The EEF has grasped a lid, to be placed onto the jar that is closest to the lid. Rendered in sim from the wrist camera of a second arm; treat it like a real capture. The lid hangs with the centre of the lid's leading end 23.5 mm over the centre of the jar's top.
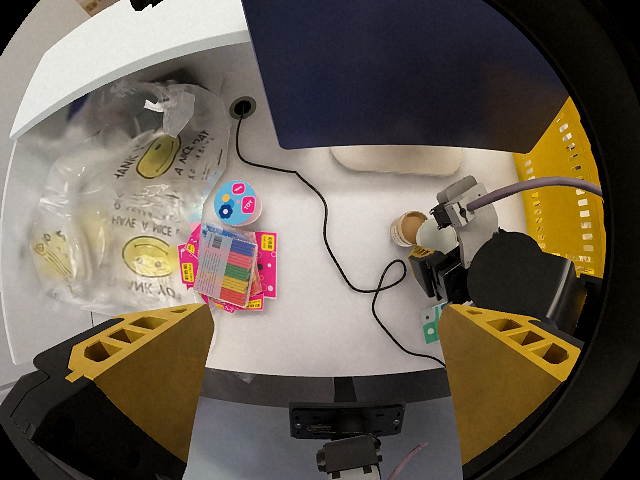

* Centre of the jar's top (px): (416, 227)
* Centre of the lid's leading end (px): (435, 239)
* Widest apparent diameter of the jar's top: 34 px
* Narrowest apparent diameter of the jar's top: 31 px
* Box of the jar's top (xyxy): [400, 210, 431, 244]
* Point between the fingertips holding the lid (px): (432, 238)
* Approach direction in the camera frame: [0.02, 0.05, 1.00]
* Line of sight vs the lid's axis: 23.3°
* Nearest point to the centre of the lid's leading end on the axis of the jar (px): (422, 225)
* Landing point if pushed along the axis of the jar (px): (428, 240)
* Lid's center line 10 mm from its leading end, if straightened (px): (438, 239)
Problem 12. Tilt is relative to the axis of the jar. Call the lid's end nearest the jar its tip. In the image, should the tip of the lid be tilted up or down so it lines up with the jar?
up
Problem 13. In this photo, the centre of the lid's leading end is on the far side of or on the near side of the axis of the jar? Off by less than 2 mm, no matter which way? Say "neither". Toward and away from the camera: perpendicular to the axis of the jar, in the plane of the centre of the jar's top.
Far side
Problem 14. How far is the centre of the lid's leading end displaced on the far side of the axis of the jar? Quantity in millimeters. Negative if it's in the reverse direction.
15.5
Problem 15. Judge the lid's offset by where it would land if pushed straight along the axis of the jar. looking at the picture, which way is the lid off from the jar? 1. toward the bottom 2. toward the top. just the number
1
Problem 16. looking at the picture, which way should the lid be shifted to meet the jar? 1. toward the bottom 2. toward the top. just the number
2
